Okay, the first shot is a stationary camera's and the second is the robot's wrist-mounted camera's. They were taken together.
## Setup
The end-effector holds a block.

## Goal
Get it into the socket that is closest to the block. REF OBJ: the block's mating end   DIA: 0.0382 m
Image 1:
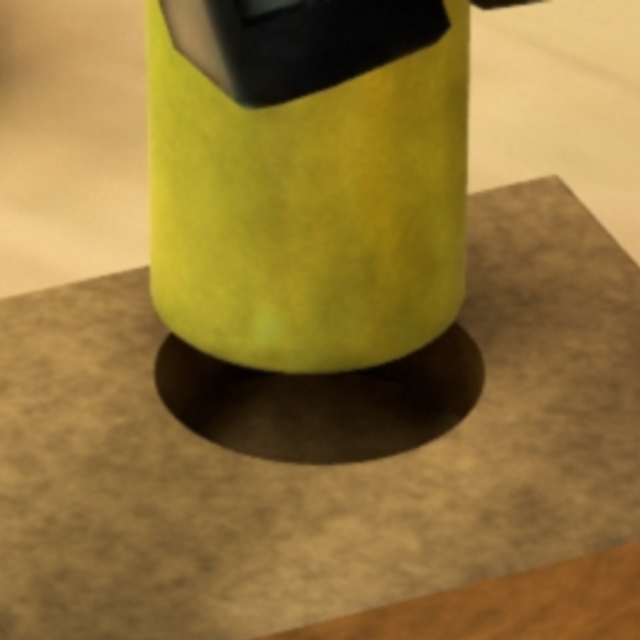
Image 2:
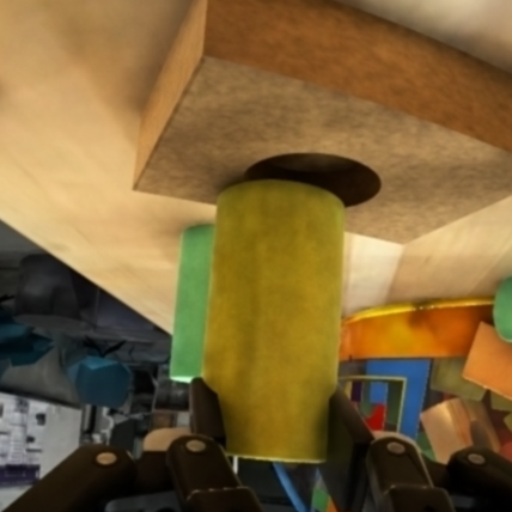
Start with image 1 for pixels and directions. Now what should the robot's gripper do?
Shift the block 2 mm to the right and 13 mm toward the viewer. Then slide it straight in.
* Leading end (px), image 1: (307, 294)
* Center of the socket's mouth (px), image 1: (319, 370)
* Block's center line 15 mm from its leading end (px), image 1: (308, 187)
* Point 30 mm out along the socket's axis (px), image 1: (322, 156)
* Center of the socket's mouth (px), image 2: (311, 184)
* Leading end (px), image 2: (281, 203)
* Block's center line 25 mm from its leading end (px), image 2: (276, 284)
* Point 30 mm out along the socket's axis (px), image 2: (309, 286)
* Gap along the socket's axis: 2 mm
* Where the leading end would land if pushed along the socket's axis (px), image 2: (281, 196)
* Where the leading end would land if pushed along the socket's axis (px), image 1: (307, 311)
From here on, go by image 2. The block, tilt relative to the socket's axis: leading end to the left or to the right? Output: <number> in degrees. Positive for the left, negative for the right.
-1
